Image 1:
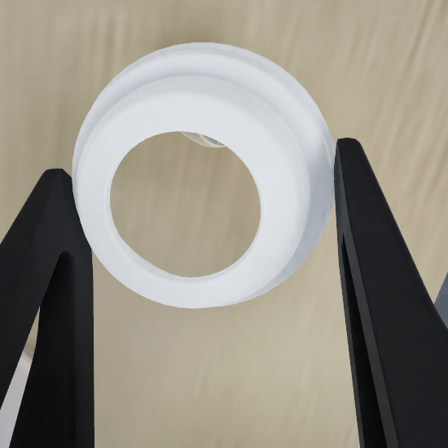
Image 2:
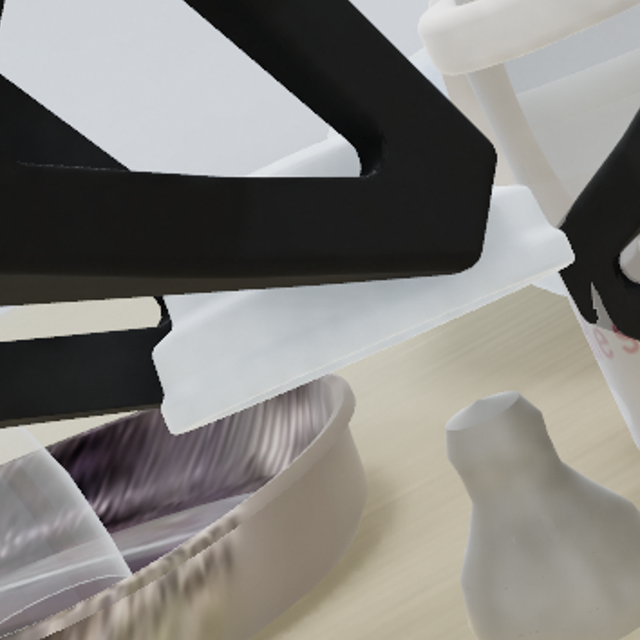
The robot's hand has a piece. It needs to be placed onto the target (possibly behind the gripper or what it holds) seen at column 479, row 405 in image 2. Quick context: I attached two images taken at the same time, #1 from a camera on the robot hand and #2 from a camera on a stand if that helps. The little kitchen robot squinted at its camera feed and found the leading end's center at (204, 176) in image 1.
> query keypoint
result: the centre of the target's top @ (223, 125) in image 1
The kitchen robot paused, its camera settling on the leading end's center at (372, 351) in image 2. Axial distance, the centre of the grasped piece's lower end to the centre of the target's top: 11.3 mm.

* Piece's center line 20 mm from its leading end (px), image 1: (186, 203)
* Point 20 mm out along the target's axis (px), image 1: (232, 155)
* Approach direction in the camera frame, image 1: [-0.03, -0.41, 0.91]
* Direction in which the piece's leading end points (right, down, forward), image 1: [0.16, -0.28, 0.95]
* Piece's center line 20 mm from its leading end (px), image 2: (305, 196)
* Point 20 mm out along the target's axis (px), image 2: (407, 255)
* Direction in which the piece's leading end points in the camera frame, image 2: [0.40, 0.92, -0.01]
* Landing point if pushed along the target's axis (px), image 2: (413, 434)
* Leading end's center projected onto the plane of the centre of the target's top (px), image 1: (202, 157)
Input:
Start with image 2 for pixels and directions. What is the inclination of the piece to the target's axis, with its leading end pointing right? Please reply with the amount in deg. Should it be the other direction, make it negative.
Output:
-2
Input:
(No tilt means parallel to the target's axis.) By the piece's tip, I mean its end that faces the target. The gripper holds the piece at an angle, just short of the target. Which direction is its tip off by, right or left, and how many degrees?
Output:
Left, 2 degrees
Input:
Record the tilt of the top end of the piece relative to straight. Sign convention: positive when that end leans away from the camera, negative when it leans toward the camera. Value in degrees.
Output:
13°
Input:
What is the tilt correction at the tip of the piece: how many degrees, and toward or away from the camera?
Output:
13° away from the camera
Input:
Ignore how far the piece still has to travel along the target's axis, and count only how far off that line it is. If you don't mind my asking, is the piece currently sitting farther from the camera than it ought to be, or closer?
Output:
farther
